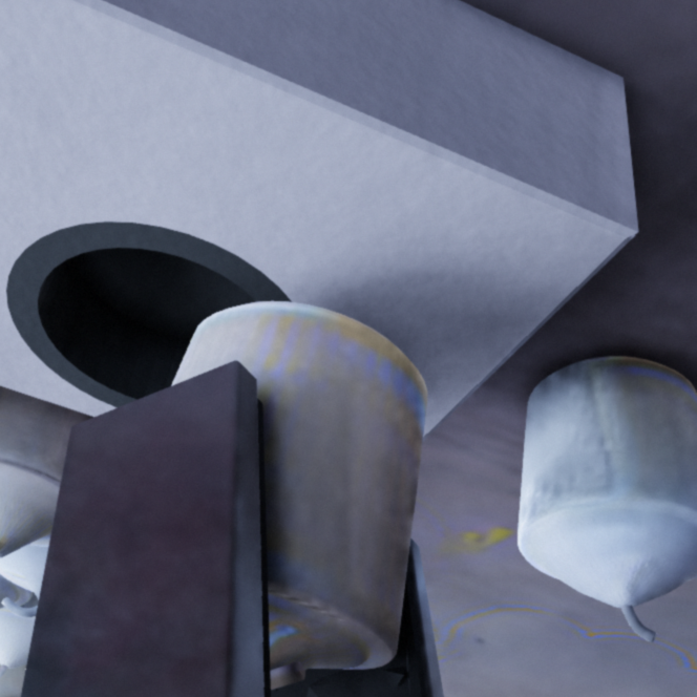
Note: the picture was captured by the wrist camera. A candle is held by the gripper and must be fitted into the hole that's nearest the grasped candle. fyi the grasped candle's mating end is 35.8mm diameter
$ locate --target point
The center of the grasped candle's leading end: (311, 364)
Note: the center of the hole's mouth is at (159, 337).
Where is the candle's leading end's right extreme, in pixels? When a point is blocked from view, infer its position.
(420, 400)

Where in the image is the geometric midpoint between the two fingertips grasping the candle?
(265, 499)

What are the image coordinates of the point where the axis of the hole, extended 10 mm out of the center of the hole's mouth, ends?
(144, 387)

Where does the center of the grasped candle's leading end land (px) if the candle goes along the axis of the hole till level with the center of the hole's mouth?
(320, 314)

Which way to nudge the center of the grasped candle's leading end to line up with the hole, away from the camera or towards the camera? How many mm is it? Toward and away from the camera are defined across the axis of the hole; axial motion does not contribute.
Away, 15.5 mm

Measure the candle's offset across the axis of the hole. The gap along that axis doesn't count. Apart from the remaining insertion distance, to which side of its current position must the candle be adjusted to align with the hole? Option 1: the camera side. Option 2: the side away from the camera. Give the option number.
2

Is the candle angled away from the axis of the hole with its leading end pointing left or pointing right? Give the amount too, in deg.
Right, 4°

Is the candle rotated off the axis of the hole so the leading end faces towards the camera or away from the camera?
Towards

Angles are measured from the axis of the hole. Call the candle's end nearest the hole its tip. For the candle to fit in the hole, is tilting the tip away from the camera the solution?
Yes
